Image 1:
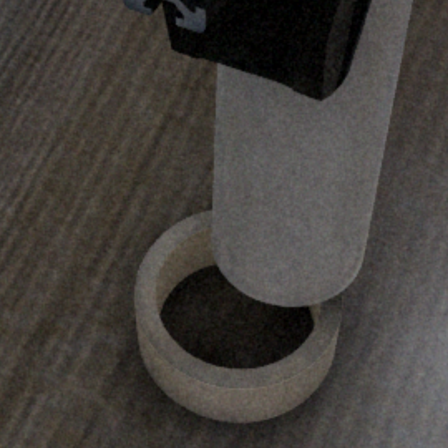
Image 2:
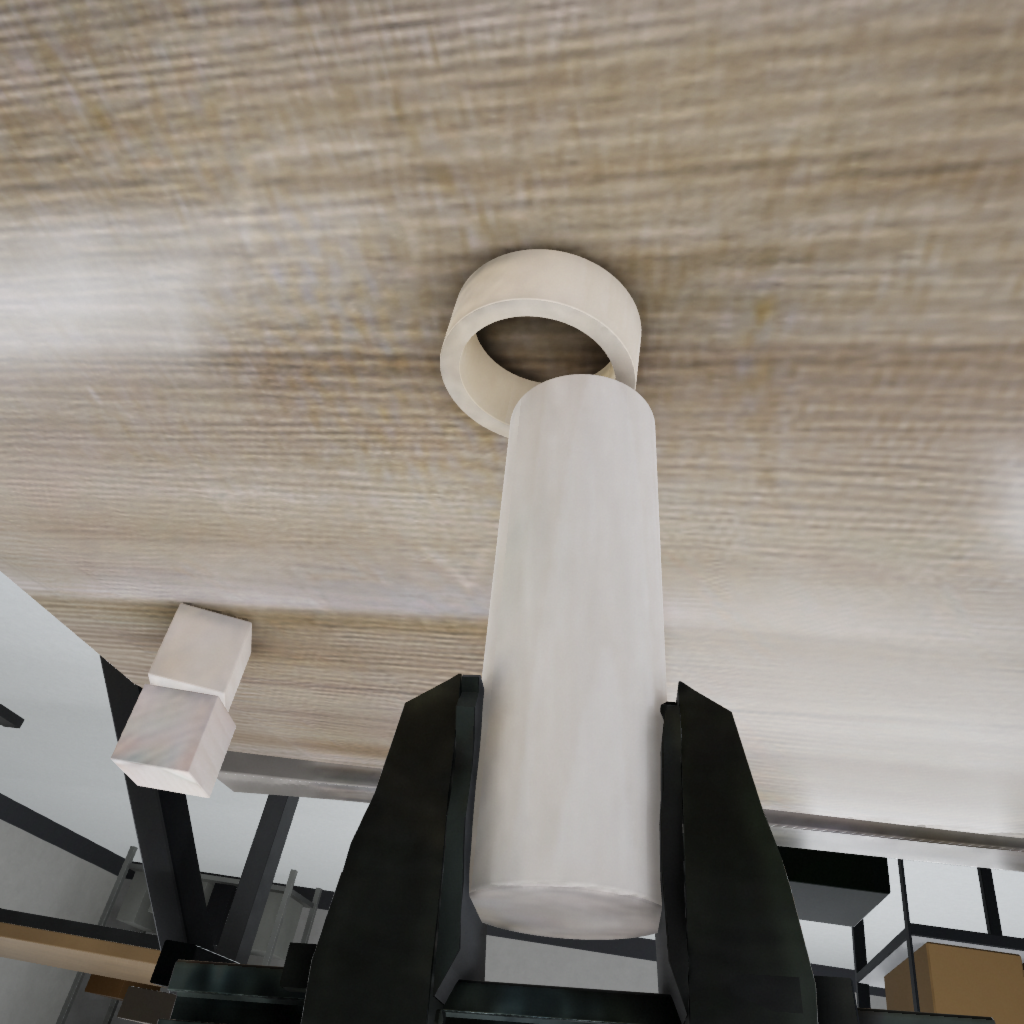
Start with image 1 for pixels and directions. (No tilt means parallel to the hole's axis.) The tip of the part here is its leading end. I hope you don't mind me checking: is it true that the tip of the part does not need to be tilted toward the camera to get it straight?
Yes
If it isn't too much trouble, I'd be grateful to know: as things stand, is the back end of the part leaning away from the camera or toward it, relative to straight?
Away
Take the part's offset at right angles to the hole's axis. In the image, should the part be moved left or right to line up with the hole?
Left
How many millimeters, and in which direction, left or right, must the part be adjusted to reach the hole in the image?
9 mm, left
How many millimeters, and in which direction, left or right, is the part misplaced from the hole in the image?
9 mm, right
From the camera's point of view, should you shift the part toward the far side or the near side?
The near side
